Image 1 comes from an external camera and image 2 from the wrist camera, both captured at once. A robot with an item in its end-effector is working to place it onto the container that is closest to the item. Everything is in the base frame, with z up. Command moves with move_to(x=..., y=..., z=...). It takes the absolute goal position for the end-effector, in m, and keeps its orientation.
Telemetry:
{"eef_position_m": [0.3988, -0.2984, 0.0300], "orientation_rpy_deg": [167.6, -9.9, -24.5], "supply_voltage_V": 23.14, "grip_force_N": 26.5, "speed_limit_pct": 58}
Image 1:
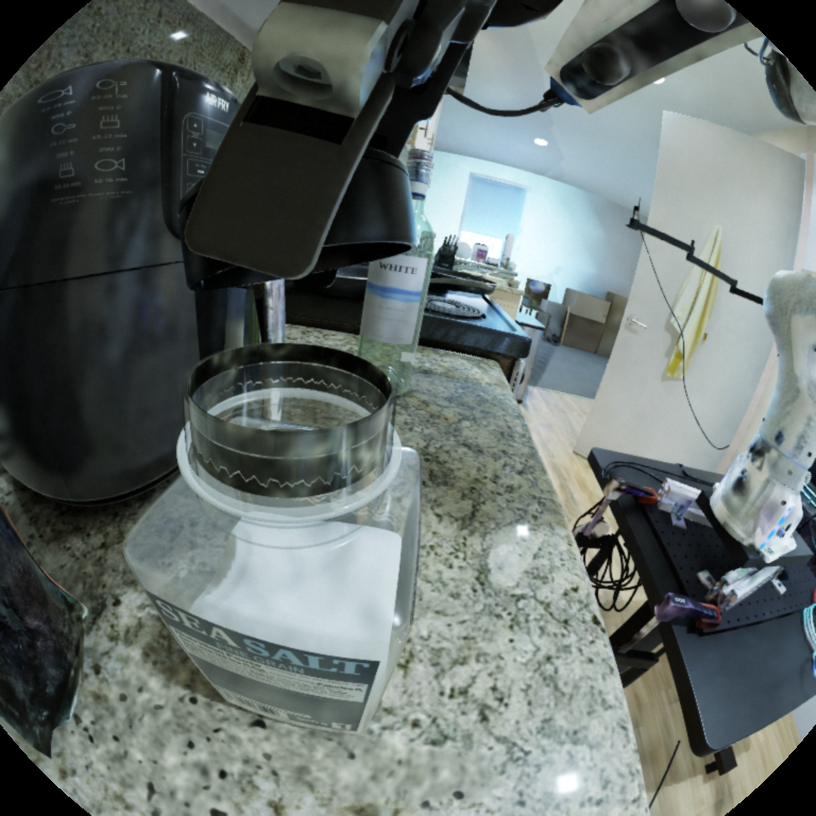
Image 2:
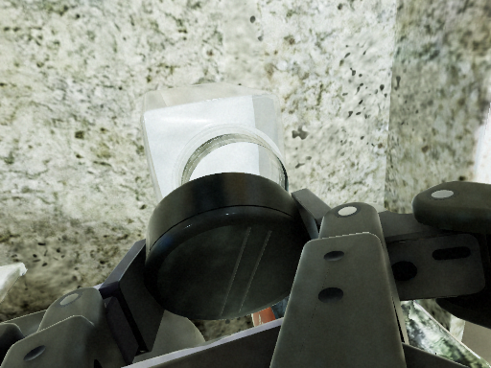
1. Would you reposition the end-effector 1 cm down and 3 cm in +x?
move_to(x=0.4288, y=-0.2984, z=0.0200)

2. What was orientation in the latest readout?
[167.6, -9.9, -24.5]
